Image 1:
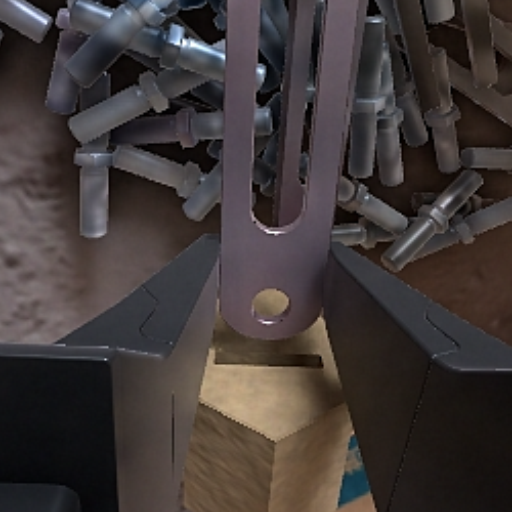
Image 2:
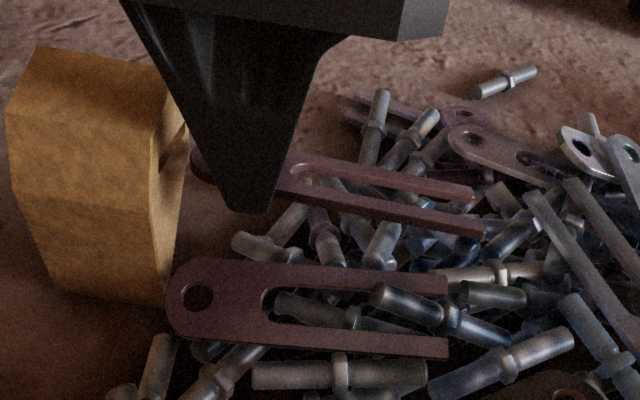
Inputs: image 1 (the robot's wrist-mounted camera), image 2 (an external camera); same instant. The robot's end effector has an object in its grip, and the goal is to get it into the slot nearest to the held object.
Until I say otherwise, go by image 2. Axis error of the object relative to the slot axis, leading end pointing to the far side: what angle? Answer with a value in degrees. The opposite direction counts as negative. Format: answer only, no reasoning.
-1.6
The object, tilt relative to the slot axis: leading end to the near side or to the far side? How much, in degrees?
Near side, 1.6 deg
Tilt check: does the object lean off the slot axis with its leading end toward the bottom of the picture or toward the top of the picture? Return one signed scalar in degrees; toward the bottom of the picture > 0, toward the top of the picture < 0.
-1.4
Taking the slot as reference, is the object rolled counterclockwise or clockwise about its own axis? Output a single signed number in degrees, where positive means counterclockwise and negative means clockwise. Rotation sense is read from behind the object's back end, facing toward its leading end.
0.2
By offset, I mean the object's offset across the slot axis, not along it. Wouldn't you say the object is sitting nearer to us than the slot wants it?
No
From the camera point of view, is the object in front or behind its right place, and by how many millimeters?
Behind, 1.4 mm
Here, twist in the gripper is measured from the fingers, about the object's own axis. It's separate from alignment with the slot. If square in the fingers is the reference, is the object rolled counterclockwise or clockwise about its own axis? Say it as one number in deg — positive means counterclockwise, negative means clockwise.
0.2
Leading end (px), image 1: (267, 336)
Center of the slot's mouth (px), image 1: (268, 359)
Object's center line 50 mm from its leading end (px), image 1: (281, 145)
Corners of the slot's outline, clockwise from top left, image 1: (214, 351), (321, 355), (324, 368), (213, 364)
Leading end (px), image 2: (191, 153)
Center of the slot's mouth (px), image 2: (172, 145)
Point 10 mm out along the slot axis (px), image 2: (206, 151)
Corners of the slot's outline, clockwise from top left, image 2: (185, 119), (184, 133), (158, 174), (158, 159)
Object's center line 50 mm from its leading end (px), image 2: (357, 187)
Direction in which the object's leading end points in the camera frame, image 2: [-0.98, -0.20, -0.05]
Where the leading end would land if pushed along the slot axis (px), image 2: (172, 150)
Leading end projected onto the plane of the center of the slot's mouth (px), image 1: (266, 354)
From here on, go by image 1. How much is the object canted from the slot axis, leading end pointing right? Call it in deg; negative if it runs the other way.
1.0
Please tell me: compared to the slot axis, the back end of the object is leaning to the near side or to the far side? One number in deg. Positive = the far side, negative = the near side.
1.9
